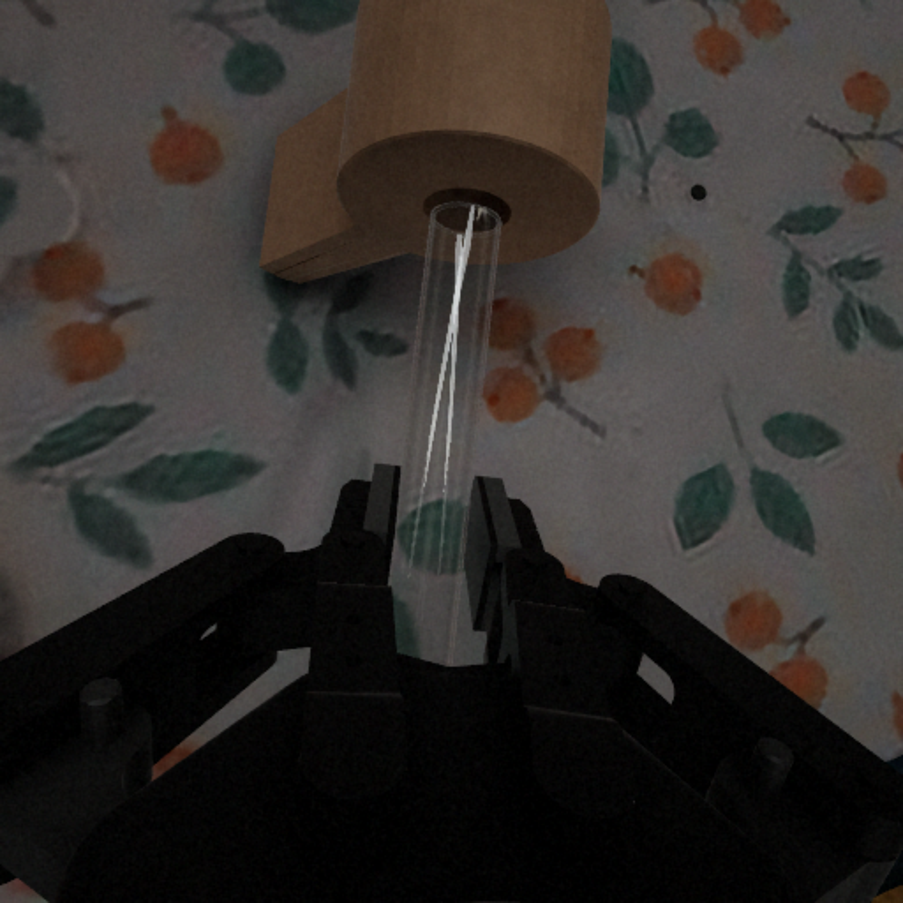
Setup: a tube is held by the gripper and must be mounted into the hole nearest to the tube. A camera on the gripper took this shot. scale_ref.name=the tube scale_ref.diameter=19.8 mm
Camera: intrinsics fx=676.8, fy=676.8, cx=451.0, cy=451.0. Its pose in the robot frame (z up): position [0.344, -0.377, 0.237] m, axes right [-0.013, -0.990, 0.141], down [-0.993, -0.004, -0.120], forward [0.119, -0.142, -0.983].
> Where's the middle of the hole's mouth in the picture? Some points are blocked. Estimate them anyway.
(466, 211)
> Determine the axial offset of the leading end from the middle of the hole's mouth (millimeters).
1 mm
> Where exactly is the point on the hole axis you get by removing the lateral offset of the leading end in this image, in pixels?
(466, 215)
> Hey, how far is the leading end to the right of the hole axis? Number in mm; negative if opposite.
0
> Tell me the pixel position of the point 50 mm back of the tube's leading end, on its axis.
(445, 397)
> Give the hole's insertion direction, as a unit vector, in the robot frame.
[0.99, -0.11, 0.00]
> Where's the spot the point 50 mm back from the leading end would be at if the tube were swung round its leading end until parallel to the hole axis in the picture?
(448, 396)
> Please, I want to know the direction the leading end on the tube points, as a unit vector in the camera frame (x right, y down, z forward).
[0.11, -0.99, 0.11]
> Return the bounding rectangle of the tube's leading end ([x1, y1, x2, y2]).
[430, 200, 501, 234]
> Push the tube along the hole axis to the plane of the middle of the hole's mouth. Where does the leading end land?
(466, 214)
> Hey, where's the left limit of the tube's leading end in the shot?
(430, 214)
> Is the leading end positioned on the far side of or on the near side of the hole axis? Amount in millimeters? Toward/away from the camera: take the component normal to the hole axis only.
Far side, 2 mm
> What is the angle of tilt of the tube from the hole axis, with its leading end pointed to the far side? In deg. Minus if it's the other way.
-1
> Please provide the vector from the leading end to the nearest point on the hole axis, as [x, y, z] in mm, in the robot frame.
[0.0, 0.2, 1.7]
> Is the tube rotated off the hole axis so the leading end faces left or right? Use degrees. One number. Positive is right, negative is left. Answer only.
1
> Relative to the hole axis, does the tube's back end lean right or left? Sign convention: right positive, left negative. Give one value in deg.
-1
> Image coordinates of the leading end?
(466, 218)
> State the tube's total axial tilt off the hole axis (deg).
2 deg
